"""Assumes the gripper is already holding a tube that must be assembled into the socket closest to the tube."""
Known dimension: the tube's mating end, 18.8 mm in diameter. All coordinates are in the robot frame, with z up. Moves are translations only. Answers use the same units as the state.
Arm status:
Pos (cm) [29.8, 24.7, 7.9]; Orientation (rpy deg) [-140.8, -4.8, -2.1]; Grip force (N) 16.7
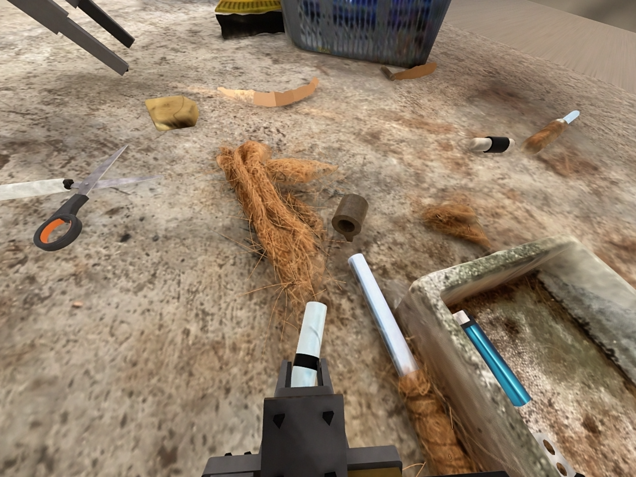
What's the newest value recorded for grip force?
16.7 N
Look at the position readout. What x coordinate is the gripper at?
29.8 cm
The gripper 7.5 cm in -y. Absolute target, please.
[29.8, 17.2, 7.9]
